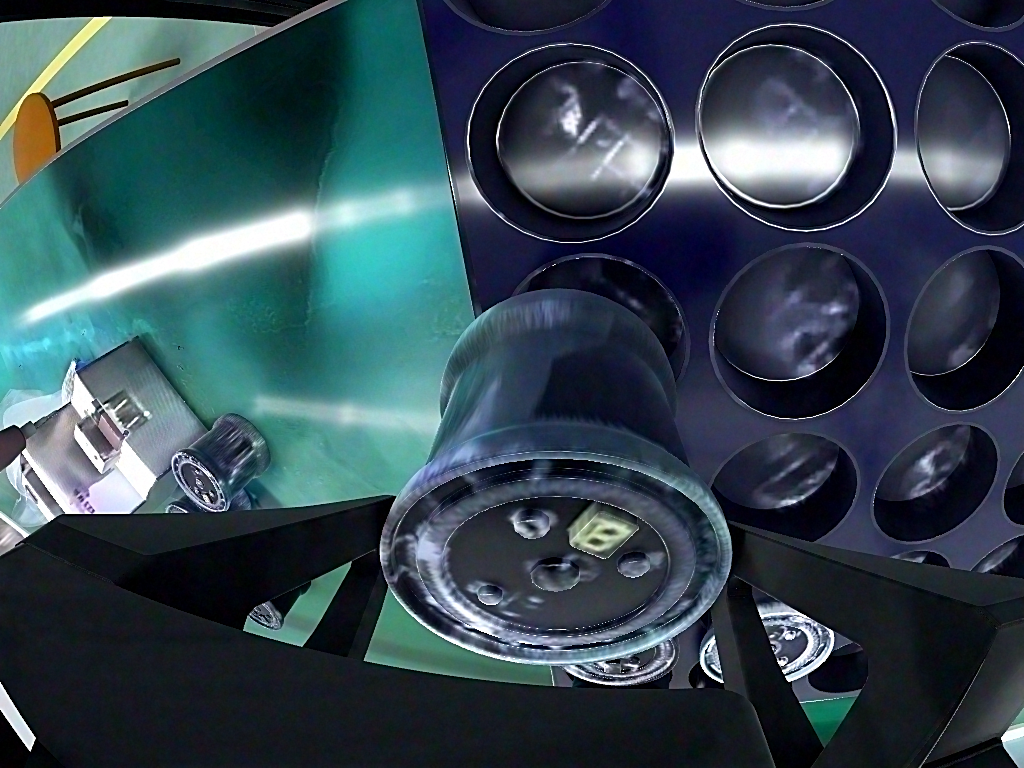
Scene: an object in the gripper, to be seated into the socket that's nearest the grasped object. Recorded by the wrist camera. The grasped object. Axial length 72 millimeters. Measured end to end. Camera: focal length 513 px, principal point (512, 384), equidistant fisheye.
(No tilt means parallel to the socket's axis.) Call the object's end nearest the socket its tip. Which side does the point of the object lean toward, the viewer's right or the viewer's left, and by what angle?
The viewer's left, 11°
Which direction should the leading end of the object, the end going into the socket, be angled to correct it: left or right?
right
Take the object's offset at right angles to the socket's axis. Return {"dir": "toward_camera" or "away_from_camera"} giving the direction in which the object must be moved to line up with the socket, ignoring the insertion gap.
{"dir": "away_from_camera"}
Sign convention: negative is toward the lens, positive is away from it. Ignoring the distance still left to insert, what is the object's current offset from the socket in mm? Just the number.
-3
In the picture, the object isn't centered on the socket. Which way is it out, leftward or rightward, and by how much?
Leftward, 6 mm
